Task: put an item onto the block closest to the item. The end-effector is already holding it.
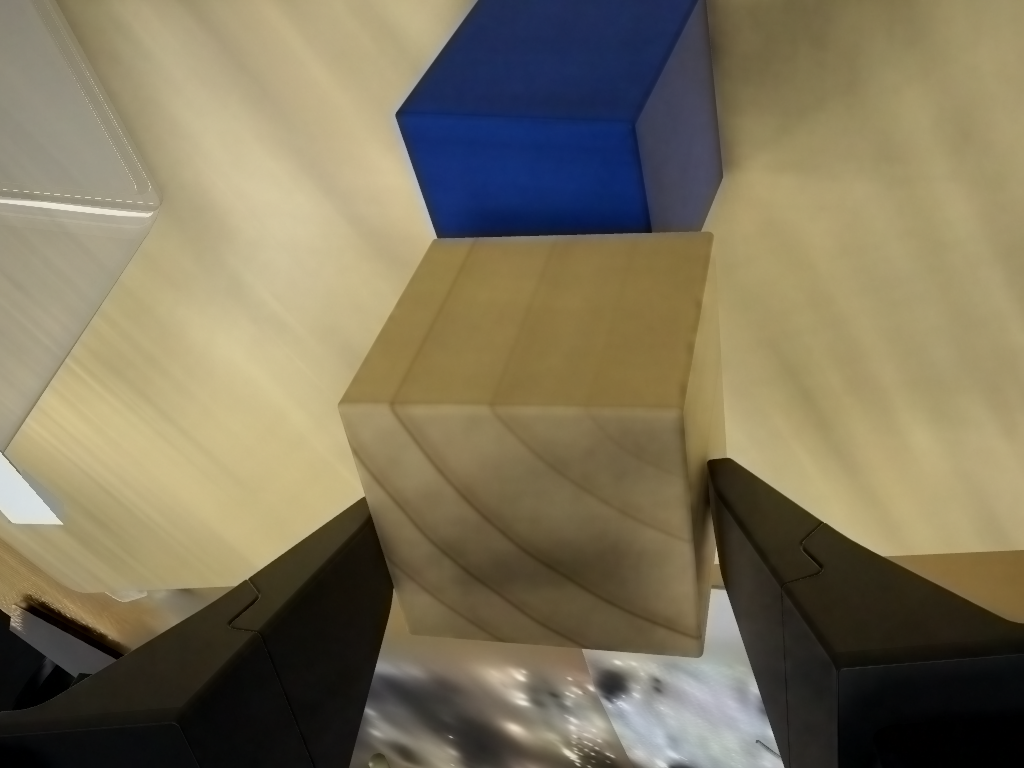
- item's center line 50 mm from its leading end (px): [527, 535]
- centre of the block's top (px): [533, 222]
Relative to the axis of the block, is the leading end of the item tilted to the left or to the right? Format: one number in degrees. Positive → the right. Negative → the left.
-3
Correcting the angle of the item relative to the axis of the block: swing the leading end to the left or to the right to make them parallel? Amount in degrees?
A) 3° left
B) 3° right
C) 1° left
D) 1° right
B
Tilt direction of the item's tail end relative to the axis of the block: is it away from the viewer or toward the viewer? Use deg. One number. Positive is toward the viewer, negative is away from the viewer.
15
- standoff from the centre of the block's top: 29 mm
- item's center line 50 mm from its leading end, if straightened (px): [485, 568]
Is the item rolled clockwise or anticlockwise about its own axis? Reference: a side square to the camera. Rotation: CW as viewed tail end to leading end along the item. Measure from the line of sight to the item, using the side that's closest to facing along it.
anticlockwise
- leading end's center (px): [585, 351]
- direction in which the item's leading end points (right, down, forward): [0.23, -0.60, 0.77]
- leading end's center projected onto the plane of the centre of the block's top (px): [631, 251]
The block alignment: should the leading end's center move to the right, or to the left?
left
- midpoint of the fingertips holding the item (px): [557, 492]
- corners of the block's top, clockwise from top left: [390, 113], [634, 123], [666, 324], [455, 299]
